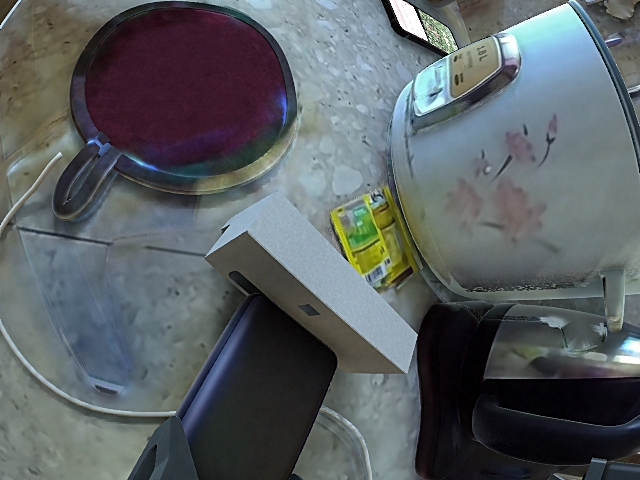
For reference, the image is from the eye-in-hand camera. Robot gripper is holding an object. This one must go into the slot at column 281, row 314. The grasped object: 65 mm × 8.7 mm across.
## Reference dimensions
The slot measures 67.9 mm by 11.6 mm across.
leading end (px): (298, 325)
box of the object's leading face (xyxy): [255, 291, 336, 353]
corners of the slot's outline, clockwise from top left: (226, 274), (236, 269), (332, 348), (318, 349)
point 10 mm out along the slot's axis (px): (272, 330)
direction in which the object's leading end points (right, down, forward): [0.36, -0.69, 0.63]
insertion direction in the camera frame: [0.38, -0.69, 0.62]
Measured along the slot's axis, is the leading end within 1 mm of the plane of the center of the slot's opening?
yes
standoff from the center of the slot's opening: 0 mm
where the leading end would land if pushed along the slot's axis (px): (298, 325)
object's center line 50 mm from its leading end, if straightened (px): (254, 413)
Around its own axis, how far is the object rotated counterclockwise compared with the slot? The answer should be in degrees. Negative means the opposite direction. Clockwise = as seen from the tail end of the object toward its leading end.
-1
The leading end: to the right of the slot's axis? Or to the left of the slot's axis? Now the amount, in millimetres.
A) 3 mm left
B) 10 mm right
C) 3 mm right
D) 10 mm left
B
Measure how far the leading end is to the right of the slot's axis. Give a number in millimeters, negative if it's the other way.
10
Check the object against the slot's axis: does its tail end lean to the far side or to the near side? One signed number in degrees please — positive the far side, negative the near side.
-1
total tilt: 1 degree
